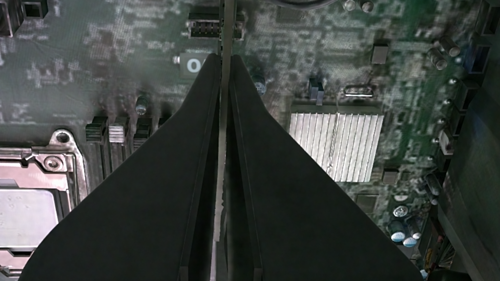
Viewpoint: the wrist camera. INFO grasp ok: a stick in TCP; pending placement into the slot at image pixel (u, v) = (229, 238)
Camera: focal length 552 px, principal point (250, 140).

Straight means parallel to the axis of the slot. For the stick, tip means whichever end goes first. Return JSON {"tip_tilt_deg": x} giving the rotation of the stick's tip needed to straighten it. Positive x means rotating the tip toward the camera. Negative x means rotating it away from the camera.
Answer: {"tip_tilt_deg": 19}

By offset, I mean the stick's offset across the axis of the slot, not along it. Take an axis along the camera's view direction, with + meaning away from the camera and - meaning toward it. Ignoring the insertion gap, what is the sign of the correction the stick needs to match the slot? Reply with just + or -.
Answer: -

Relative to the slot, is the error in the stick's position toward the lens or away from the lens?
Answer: Away from the lens

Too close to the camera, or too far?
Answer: Too far.

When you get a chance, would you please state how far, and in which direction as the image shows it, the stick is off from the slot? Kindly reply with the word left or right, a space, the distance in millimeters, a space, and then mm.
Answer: left 5 mm

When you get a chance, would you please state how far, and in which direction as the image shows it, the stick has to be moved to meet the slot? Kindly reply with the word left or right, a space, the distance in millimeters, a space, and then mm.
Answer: right 5 mm
